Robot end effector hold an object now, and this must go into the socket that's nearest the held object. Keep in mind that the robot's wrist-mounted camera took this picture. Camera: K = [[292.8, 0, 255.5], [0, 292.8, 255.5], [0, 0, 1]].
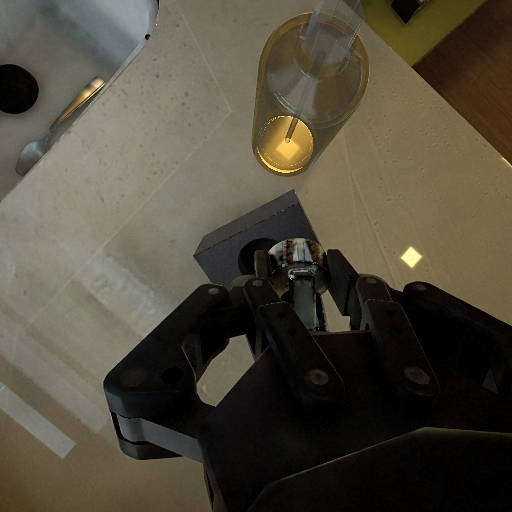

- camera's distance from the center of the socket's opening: 20.5 cm
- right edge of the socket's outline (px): [290, 260]
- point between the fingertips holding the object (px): [295, 263]

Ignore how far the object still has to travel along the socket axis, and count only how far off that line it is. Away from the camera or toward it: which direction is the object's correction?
Away from the camera.

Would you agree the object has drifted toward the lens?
Yes
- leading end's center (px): [295, 259]
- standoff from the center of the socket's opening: 25 mm
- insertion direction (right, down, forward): [0.04, -0.43, 0.90]
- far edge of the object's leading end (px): [295, 278]
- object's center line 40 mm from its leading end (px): [302, 317]
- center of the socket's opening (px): [264, 262]
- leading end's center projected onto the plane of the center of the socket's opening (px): [292, 243]

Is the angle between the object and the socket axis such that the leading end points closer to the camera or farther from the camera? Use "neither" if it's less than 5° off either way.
closer
